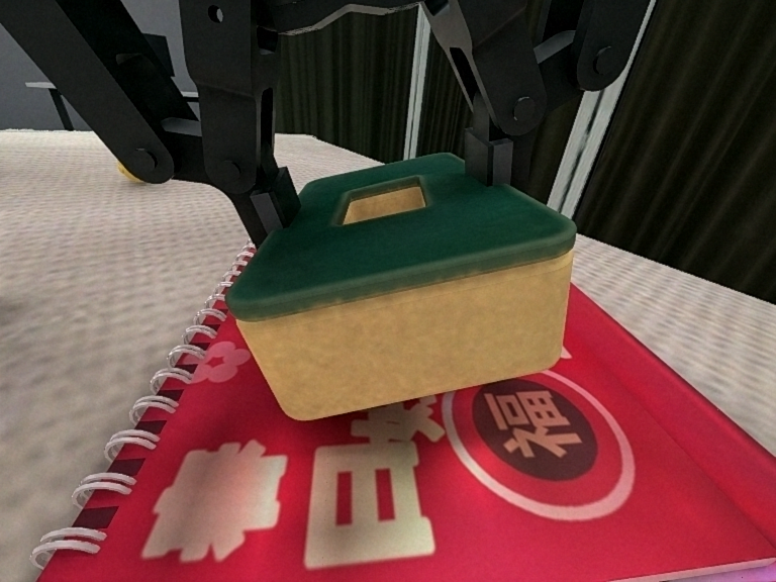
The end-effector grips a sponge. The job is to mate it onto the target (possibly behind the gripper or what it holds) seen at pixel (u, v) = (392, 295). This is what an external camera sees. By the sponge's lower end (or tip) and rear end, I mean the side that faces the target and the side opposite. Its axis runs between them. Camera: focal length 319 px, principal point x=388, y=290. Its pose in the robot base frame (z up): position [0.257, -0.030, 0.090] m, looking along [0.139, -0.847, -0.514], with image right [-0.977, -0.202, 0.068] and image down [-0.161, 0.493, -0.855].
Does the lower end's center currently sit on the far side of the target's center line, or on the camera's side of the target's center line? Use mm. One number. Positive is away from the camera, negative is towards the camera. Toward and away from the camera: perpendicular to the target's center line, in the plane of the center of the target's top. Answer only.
-19.8
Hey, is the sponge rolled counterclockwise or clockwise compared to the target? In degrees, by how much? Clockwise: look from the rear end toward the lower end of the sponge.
clockwise, 2 degrees
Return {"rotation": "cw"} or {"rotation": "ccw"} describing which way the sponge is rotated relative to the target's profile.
{"rotation": "cw"}
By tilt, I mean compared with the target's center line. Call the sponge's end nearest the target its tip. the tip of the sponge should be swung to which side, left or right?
left
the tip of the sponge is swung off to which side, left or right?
right
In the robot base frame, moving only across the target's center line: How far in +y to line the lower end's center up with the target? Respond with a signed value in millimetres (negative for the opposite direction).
-19.2
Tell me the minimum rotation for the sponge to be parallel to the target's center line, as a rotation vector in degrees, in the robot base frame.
[3, -14, 0]
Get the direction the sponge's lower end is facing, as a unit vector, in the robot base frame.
[-0.24, -0.05, -0.97]
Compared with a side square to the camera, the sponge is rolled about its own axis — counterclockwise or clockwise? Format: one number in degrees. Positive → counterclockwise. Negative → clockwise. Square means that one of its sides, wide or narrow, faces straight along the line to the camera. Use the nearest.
0
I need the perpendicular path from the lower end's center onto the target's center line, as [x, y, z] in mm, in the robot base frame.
[5.4, -19.2, 0.0]
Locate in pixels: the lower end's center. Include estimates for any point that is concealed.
x=400, y=281
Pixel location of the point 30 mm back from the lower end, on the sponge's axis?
x=385, y=202
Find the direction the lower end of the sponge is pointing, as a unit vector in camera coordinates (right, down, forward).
[0.18, 0.84, 0.51]
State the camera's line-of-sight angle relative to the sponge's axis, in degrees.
61 degrees
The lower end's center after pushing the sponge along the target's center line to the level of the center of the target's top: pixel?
x=395, y=321
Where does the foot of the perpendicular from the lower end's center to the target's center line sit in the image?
x=395, y=258
